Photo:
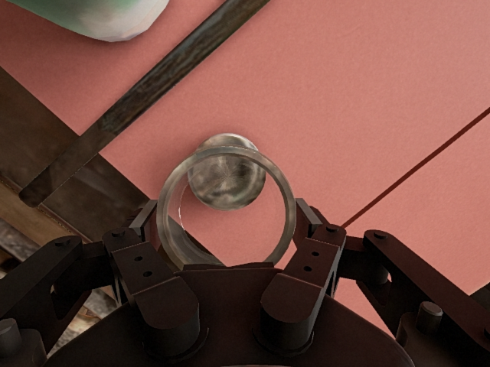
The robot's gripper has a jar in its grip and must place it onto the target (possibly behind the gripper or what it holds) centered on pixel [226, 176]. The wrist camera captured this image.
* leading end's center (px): (228, 209)
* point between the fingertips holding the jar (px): (228, 212)
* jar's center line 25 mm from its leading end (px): (227, 211)
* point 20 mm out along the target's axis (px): (226, 183)
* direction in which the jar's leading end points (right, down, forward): [-0.06, 0.06, 1.00]
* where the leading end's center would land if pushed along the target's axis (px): (228, 189)

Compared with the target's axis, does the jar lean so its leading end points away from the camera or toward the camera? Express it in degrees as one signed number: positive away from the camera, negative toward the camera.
21.2

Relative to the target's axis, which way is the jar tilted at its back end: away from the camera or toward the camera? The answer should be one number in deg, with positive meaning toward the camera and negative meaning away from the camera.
21.2

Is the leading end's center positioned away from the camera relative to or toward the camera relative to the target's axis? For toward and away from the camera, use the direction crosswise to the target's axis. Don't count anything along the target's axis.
away

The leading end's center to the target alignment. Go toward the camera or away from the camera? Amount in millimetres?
11.5 mm toward
